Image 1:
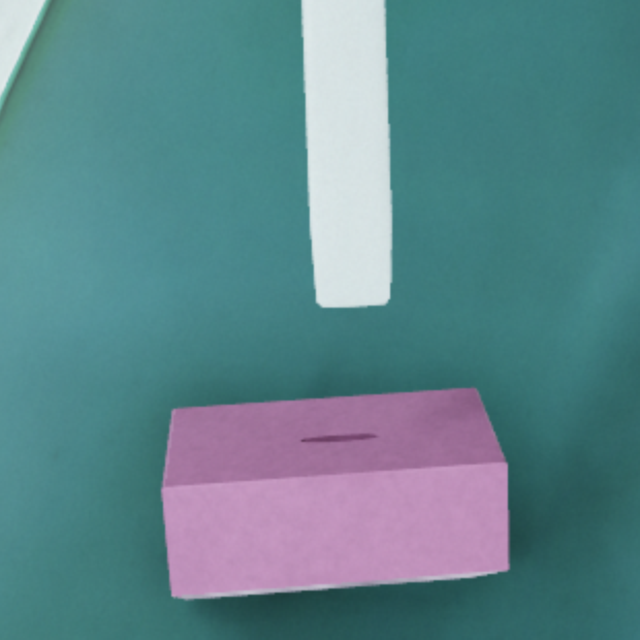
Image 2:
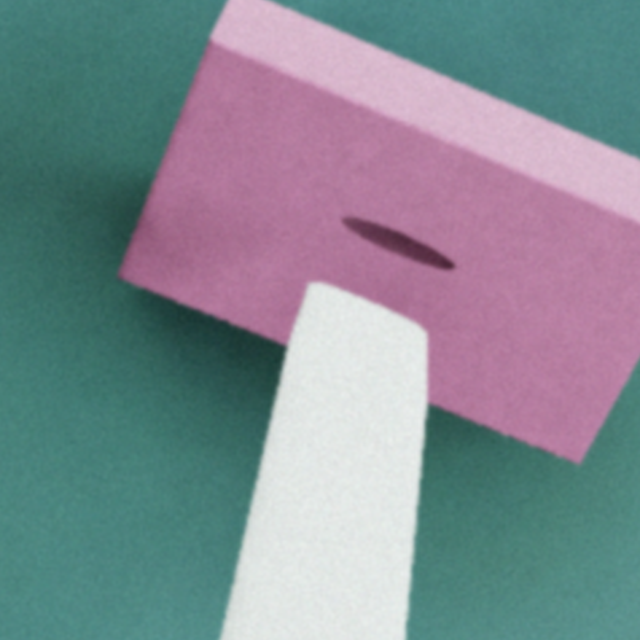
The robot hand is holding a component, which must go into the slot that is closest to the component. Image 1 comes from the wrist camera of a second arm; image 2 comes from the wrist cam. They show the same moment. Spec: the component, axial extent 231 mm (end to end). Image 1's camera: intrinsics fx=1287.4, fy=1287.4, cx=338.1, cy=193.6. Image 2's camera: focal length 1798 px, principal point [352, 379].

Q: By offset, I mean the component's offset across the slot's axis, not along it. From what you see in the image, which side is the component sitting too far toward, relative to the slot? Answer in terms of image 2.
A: The left
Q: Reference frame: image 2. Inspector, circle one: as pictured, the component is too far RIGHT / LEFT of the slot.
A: Left
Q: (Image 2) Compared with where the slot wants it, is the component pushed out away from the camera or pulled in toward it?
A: Pulled in
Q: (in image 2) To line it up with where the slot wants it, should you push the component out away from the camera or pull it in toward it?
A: Push out
